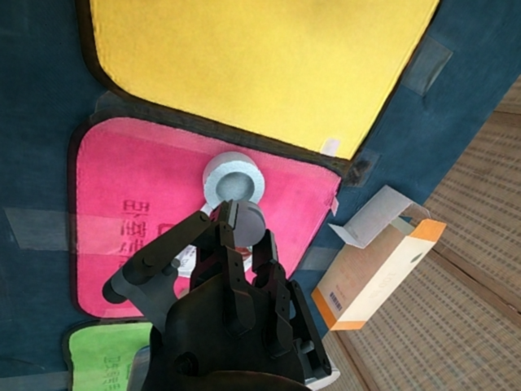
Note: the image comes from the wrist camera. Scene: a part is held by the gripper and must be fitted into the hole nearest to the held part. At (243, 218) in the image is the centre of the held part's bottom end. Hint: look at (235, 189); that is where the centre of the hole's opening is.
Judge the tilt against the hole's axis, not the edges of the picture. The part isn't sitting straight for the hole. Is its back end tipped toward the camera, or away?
Toward

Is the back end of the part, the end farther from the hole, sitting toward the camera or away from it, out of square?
Toward the camera

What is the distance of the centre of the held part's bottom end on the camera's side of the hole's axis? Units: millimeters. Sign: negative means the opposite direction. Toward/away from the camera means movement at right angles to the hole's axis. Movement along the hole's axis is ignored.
-14.7

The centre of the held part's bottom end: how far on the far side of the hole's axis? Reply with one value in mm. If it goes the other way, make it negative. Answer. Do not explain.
14.7
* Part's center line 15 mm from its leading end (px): (243, 227)
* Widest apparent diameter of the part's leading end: 42 px
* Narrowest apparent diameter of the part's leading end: 36 px
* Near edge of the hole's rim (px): (229, 172)
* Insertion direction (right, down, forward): [-0.27, -0.49, 0.83]
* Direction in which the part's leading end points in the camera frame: [-0.11, -0.41, 0.91]
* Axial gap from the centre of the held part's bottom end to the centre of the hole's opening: 30.5 mm
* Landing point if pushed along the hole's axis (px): (237, 201)
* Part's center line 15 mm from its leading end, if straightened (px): (246, 228)
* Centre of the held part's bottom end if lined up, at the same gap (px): (241, 205)
